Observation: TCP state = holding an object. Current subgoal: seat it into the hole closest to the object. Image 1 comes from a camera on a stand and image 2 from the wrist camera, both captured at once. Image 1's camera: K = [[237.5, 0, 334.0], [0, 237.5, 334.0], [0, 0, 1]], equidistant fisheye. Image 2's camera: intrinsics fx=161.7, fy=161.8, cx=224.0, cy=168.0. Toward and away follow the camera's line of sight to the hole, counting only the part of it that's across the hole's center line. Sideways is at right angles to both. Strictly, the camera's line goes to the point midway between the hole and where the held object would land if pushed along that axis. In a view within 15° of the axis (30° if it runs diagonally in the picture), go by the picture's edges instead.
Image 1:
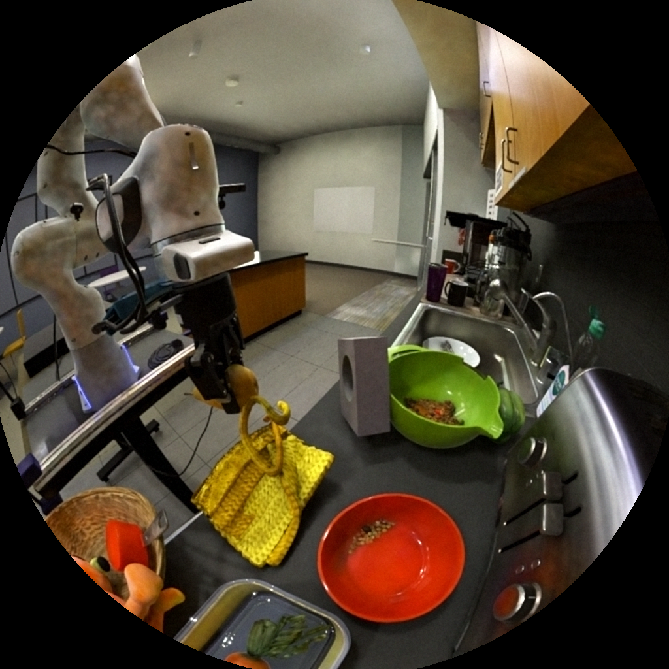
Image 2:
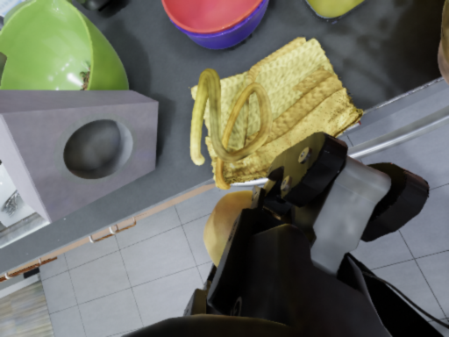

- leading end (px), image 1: (256,385)
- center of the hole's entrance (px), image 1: (347,378)
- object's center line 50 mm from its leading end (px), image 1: (223,390)
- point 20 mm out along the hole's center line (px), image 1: (333,379)
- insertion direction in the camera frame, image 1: [0.98, -0.05, 0.18]
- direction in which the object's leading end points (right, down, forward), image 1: [0.98, -0.17, 0.09]
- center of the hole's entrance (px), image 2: (104,150)
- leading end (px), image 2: (211,213)
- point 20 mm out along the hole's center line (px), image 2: (118,158)
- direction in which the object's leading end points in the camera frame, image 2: [-0.89, -0.45, 0.09]
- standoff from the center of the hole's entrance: 127.0 mm
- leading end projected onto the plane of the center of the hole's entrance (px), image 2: (106,152)
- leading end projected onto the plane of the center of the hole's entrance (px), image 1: (347,379)
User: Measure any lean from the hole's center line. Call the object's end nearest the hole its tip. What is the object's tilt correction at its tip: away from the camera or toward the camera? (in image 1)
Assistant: The tip needs 6° away from the camera.
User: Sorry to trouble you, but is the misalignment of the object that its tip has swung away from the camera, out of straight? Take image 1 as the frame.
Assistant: No
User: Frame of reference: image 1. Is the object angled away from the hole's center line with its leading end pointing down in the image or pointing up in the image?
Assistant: up
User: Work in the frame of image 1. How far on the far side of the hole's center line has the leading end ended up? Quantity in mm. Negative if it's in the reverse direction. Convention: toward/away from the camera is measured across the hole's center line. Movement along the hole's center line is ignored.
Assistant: 2.7
